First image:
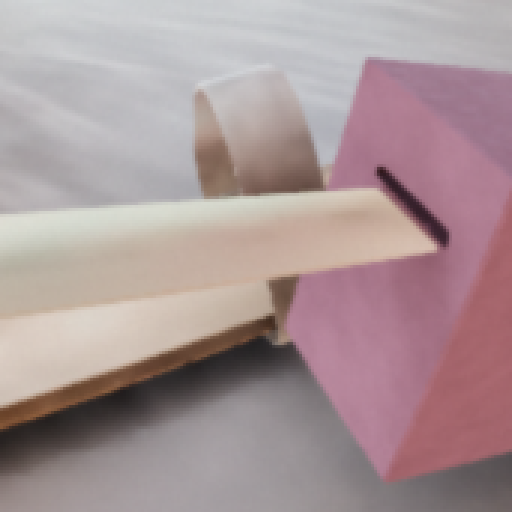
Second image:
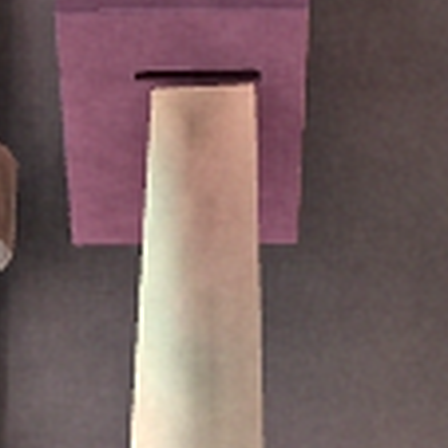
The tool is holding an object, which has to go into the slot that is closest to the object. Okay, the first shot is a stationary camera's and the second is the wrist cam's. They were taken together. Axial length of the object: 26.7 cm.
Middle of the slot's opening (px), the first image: x=411, y=202
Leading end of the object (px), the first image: x=406, y=217
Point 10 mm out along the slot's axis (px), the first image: x=329, y=202
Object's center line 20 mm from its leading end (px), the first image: x=226, y=238
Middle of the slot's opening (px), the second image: x=197, y=74
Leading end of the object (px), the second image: x=203, y=87
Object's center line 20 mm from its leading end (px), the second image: x=202, y=230
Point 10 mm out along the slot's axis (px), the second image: x=196, y=140
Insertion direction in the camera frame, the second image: [0.04, -0.90, 0.44]
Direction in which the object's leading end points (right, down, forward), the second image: [0.03, -0.93, 0.35]
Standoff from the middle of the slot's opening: 0.5 mm
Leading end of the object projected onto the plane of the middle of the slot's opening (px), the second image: x=203, y=83
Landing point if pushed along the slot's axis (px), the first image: x=410, y=217
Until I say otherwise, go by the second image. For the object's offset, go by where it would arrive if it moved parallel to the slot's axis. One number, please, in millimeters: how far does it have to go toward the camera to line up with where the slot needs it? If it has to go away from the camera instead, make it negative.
+1.5 mm
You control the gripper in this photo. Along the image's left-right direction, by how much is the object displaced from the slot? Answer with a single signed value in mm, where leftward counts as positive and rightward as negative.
-0.7 mm
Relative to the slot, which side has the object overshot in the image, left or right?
Right
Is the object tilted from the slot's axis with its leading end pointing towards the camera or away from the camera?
Towards
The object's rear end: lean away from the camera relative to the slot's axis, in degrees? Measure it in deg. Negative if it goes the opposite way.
5
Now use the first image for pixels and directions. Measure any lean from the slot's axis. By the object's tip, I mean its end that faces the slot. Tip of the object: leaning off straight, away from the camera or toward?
Toward
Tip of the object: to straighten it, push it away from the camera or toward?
Away
